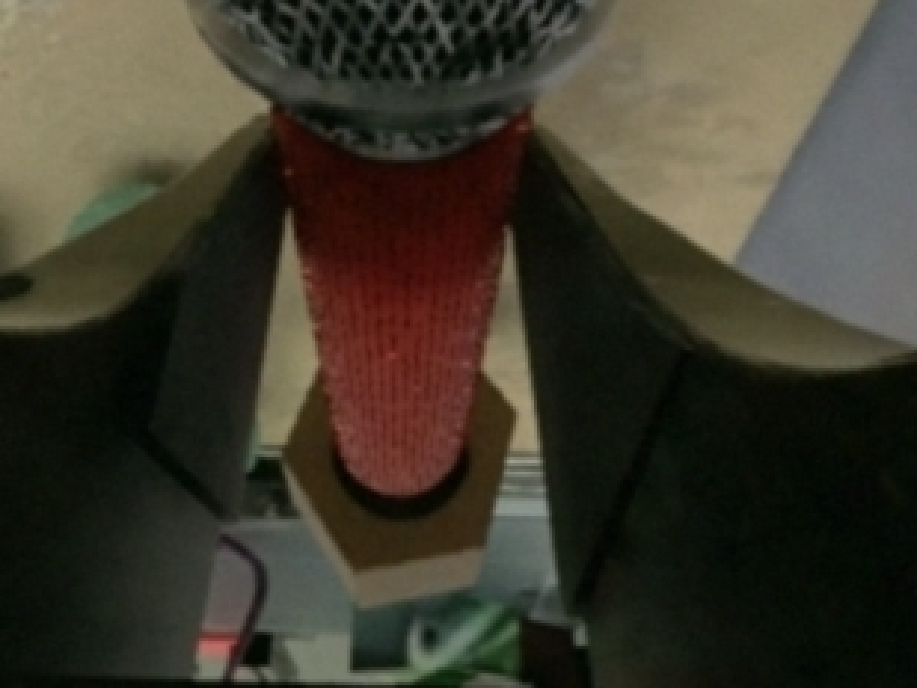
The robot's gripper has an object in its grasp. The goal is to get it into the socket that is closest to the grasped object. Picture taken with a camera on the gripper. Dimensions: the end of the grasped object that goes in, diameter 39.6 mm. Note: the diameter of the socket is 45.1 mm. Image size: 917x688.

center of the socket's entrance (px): [401, 434]
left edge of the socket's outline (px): [328, 434]
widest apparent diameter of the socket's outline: 162 px
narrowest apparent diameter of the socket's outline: 144 px
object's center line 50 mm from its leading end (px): [400, 363]
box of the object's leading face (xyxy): [334, 350, 464, 496]
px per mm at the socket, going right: 3.2

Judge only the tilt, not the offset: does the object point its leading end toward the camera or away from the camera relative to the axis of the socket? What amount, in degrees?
away, 3°

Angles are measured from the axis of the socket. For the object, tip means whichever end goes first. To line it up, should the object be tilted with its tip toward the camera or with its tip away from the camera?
Tilt it 3° with its tip toward the camera.

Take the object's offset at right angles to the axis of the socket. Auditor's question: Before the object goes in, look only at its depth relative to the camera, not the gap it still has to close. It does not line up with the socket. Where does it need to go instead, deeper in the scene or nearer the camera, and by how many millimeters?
Deeper in the scene, 3.0 mm

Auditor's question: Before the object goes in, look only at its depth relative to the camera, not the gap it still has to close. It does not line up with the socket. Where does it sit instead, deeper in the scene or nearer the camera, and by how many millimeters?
Nearer the camera, 3.0 mm
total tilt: 3°
